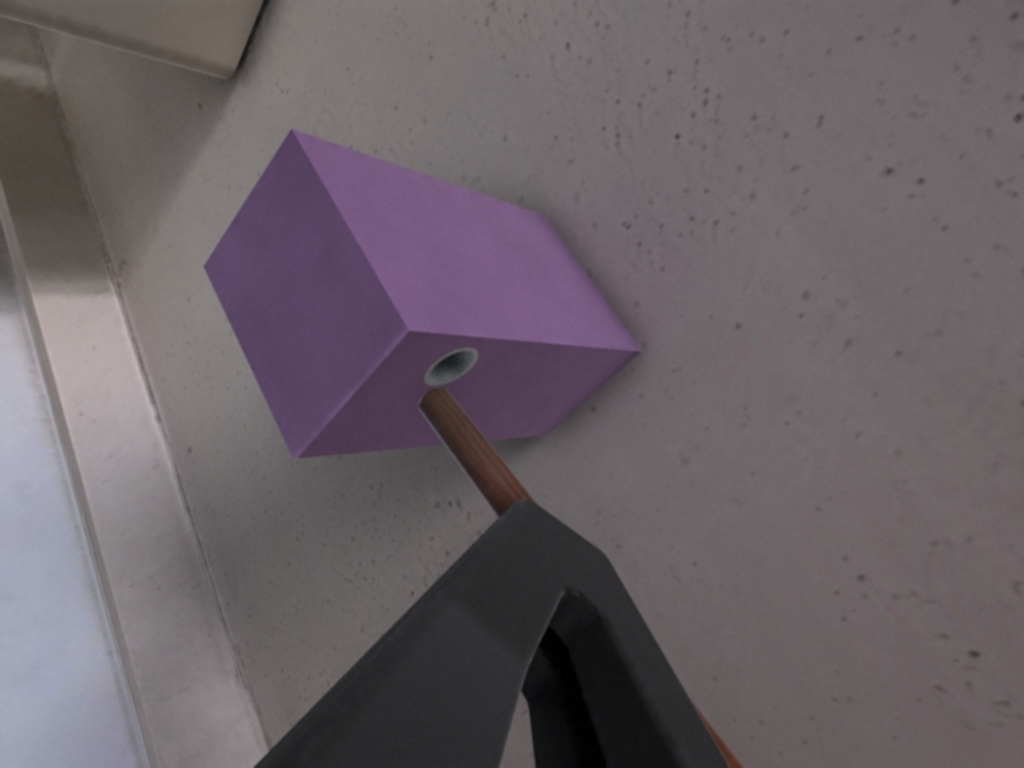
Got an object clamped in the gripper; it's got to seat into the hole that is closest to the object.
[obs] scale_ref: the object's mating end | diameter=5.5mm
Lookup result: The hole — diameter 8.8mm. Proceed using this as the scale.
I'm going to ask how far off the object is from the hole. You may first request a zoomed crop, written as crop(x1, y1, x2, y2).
crop(220, 180, 530, 490)
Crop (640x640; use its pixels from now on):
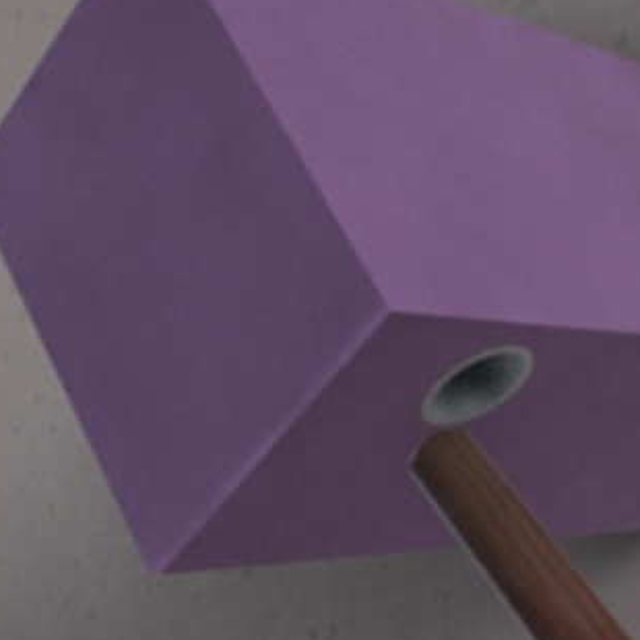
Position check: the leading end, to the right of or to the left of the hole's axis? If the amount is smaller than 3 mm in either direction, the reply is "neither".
left
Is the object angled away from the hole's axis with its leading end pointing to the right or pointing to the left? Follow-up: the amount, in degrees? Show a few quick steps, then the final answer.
Leading end at [433, 445]
10 mm back along its center line: [519, 557]
If it were straight, that would be at [503, 566]
The difference has a component of 18.0 px to the right
At about 15.3 px/mm, that's 18.0 / 15.3 = 1.2 mm
Its rear end leans asin(1.2 / 10) = 7° that way, so its leading end points to the left
Answer: left, 7 degrees
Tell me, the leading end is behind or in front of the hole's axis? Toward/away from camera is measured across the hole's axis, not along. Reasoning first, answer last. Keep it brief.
Leading end at [433, 445], hole at [478, 386]
Gap along the axis ≈ 10.7 mm
Pushed straight in, it lands at [364, 324]
Its miss has a component of 109.7 px toward the viewer
Scale that way ≈ 5.98 px/mm
Offset = 109.7 / 5.98 = 18.3 mm
Answer: in front
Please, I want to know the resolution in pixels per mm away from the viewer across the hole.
5.2
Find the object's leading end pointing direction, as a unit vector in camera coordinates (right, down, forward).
[-0.60, -0.74, 0.32]
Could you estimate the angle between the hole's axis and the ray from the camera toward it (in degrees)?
65 degrees
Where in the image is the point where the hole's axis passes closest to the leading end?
[541, 491]
